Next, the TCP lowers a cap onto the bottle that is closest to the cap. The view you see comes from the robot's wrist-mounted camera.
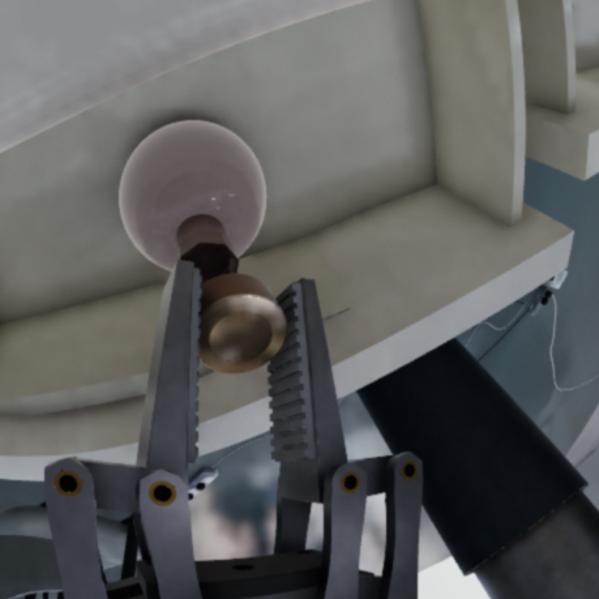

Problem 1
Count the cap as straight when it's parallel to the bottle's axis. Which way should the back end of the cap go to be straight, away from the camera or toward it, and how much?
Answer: Away from the camera, 4.8 degrees.
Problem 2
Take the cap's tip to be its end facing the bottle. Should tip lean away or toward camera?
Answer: toward
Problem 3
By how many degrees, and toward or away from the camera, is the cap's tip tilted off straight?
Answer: 4.8 degrees, away from the camera.
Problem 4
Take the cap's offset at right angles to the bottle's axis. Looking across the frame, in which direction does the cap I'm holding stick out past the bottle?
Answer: To the right.
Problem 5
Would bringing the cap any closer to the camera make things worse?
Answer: No
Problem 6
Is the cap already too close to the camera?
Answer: No
